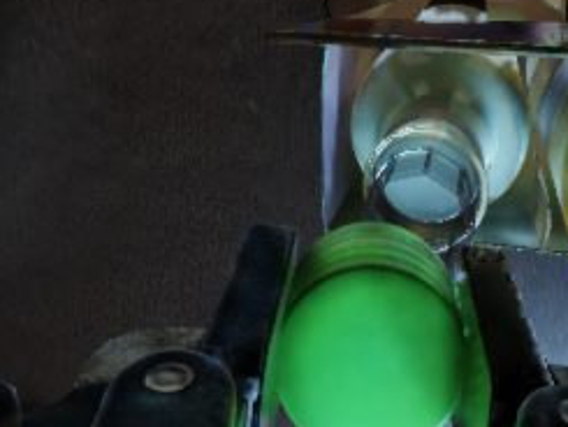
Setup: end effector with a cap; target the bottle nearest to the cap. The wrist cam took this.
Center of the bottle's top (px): (417, 223)
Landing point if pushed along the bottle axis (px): (388, 244)
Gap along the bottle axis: 2.3 cm
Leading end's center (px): (370, 305)
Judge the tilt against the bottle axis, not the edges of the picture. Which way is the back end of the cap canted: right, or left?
It's canted right.
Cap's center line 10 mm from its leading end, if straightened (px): (359, 341)
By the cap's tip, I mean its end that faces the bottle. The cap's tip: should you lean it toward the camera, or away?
toward
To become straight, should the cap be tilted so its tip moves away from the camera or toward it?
It should be tilted so its tip moves toward the camera.
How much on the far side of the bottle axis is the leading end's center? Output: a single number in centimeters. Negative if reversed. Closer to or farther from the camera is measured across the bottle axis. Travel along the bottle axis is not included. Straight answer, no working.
0.5
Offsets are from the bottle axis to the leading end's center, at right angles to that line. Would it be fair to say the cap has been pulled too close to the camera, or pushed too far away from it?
pushed
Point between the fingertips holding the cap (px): (372, 297)
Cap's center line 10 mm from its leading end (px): (370, 336)
